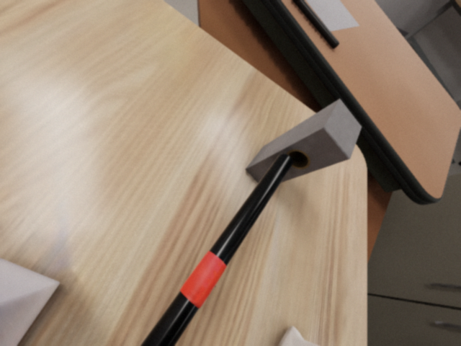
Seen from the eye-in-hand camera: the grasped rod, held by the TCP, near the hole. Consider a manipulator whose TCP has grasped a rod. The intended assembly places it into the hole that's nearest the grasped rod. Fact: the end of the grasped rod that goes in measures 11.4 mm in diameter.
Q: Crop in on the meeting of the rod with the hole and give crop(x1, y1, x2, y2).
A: crop(240, 120, 340, 220)
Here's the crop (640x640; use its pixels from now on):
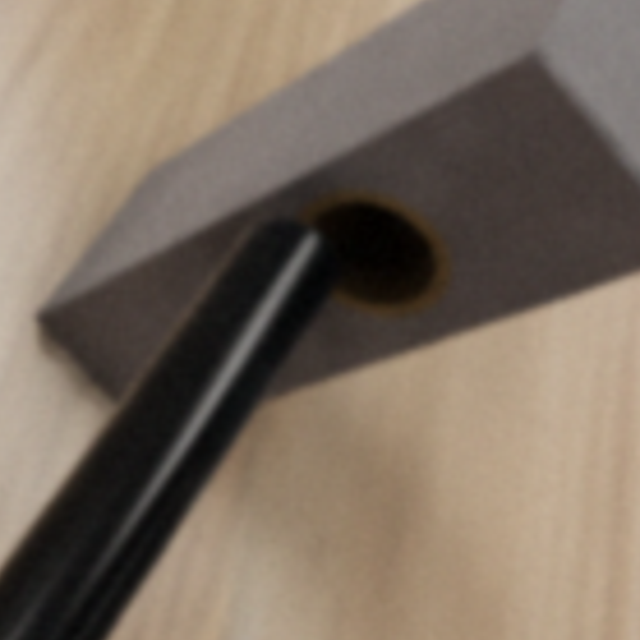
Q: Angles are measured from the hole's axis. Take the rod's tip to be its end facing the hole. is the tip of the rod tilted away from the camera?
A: no
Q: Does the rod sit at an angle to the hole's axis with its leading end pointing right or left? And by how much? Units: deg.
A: 2° right
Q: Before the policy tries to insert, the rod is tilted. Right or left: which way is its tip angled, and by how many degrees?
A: Right, 2 degrees
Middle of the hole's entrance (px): [369, 255]
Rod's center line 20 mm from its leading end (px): [208, 376]
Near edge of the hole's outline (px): [397, 212]
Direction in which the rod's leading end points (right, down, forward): [0.57, -0.66, 0.49]
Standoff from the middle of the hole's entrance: 5.5 mm
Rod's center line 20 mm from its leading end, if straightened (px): [216, 374]
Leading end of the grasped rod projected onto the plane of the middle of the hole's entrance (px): [314, 222]
